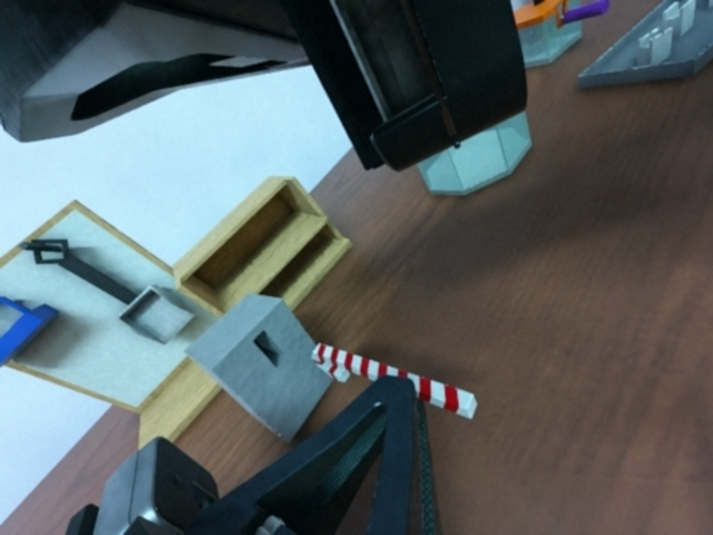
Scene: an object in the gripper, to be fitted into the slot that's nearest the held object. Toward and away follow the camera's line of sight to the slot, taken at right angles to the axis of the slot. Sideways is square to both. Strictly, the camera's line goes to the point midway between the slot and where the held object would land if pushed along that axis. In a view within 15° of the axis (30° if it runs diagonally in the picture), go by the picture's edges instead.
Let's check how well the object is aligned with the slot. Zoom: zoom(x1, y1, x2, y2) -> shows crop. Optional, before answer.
zoom(200, 220, 490, 510)
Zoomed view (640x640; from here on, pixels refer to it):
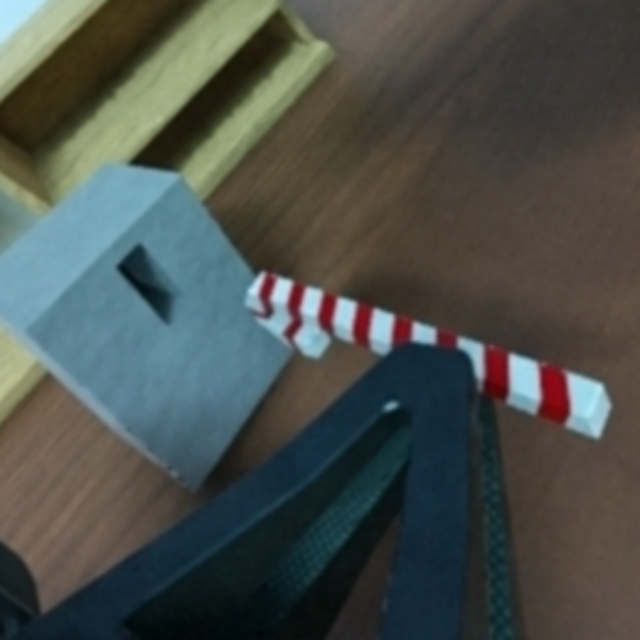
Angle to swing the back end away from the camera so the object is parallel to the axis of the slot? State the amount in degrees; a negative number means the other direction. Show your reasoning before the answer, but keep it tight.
If it were straight, the object would be seen about 42° from end-on
It's seen about 41° from end-on
Its back end leans 42 - 41 = 1° toward the camera, so its leading end points away from the camera
Answer: +1
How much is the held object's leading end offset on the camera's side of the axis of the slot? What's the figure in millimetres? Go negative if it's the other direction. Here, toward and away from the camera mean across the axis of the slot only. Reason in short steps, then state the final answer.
Leading end at [258, 303], slot at [154, 285]
Gap along the axis ≈ 33.0 mm
Pushed straight in, it lands at [192, 279]
Its miss has a component of 32.7 px away from the camera
Scale that way ≈ 2.69 px/mm
Offset = 32.7 / 2.69 = 12.2 mm
Answer: -12.2
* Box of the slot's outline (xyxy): [114, 241, 189, 327]
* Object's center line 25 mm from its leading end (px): [320, 327]
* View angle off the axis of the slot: 34°
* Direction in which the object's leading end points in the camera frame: [-0.71, -0.02, 0.70]
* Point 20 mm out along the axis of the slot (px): [191, 300]
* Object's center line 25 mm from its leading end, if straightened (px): [321, 325]
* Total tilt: 1°
